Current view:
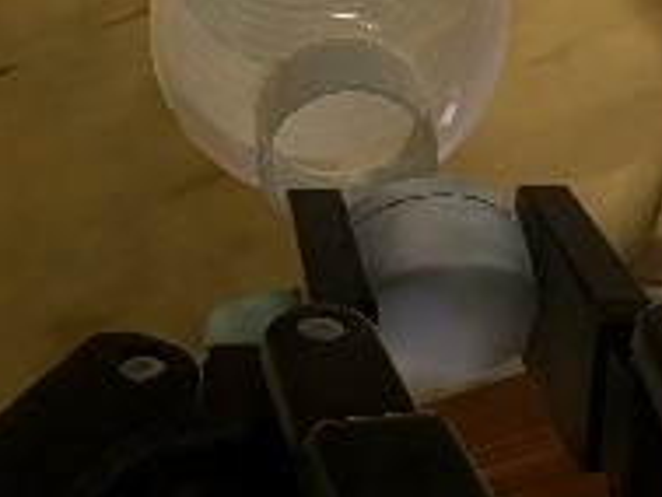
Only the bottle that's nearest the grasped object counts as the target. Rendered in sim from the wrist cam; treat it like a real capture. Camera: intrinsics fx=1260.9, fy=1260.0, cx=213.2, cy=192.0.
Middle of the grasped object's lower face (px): (421, 244)
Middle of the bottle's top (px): (348, 164)
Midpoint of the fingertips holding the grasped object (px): (421, 246)
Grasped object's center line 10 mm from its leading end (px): (434, 300)
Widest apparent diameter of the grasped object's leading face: 199 px
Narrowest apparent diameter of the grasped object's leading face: 129 px
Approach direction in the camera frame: [0.02, -0.50, 0.87]
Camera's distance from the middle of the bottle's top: 18.1 cm
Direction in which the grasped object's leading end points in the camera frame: [-0.05, -0.70, 0.71]
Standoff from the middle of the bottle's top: 13.1 mm
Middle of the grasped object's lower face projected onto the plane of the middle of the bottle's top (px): (410, 195)
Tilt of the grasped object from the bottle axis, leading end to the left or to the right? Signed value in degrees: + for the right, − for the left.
-0.8
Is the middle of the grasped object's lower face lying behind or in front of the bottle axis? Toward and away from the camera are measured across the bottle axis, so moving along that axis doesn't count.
Behind
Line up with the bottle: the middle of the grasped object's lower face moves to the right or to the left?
Left
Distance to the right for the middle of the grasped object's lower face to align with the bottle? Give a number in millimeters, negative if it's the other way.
-7.9
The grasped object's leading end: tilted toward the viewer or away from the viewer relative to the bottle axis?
Toward
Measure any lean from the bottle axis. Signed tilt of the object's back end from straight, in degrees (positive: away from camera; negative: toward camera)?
+15.0°
